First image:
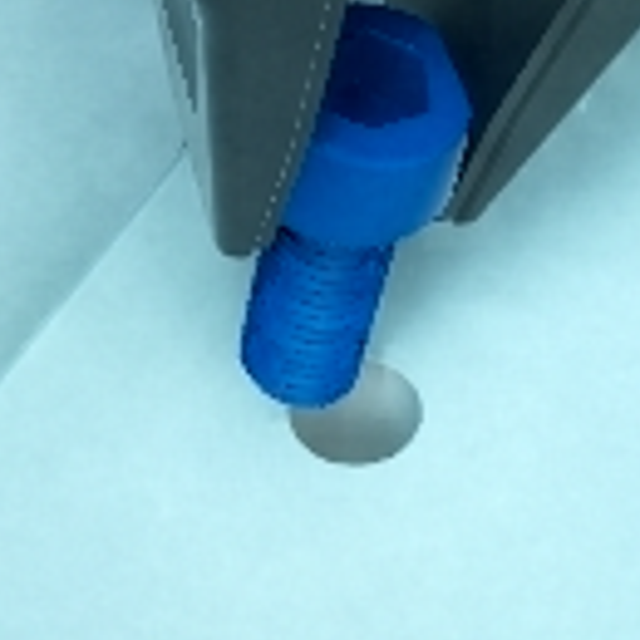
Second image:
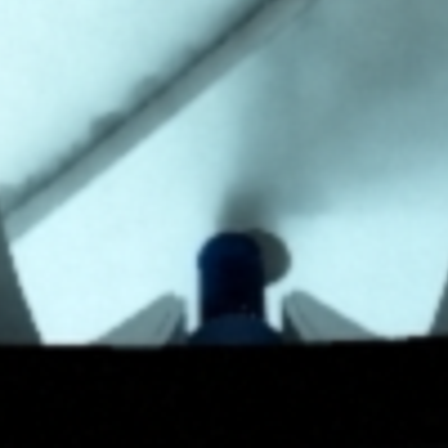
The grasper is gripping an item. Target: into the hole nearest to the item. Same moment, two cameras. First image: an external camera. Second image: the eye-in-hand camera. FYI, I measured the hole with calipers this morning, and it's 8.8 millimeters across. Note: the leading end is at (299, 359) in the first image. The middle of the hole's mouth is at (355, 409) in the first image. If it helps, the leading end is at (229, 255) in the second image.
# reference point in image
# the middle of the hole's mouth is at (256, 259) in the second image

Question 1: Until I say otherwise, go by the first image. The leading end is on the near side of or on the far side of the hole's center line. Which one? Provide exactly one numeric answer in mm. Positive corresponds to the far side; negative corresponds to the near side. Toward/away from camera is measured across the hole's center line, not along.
1.6
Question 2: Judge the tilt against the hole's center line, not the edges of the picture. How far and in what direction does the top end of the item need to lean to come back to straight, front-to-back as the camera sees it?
1.5° away from the camera
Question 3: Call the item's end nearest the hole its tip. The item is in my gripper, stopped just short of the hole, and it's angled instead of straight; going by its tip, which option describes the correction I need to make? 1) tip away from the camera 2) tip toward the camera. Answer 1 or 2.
2
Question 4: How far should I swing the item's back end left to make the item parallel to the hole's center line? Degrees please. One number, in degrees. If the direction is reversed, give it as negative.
8.1
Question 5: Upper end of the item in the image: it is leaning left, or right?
right
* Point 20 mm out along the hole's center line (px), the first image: (359, 219)
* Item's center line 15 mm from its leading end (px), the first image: (331, 221)
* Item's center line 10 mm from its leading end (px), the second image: (231, 301)
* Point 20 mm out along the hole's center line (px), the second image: (241, 345)
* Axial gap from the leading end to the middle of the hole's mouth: 3.5 mm
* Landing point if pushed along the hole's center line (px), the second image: (232, 241)
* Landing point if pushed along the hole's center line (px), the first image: (299, 389)
